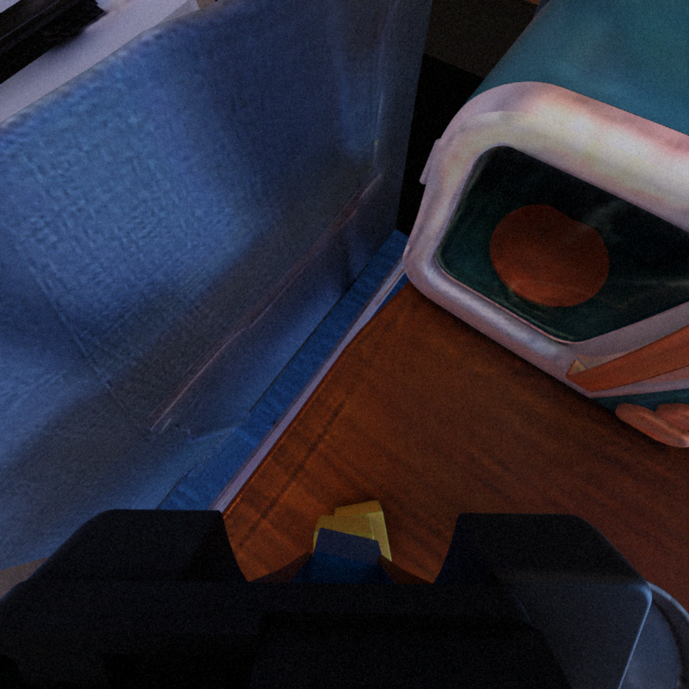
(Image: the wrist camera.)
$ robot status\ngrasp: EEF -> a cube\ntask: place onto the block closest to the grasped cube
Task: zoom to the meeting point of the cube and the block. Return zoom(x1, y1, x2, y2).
zoom(270, 520, 420, 670)
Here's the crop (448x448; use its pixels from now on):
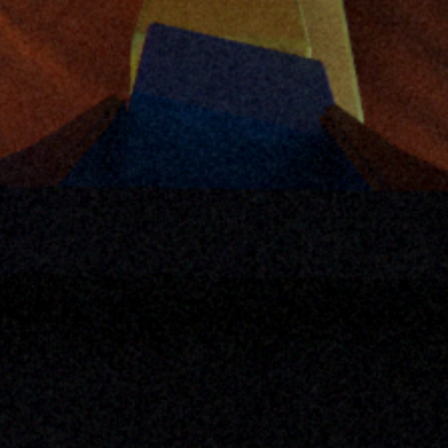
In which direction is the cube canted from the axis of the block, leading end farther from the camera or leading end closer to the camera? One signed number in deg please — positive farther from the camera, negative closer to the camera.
-1
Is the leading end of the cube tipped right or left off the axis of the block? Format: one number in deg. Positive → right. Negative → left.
-1
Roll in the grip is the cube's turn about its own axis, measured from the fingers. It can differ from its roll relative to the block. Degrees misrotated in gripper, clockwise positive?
+11°
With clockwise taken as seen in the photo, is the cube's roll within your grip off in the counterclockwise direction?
No
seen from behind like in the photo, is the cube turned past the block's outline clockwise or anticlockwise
clockwise
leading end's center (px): (218,143)
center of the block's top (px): (220,147)
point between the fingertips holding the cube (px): (211,123)
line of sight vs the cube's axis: 22°
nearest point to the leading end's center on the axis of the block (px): (220,148)
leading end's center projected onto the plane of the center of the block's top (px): (218,142)
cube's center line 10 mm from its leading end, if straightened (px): (216,174)
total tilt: 1°
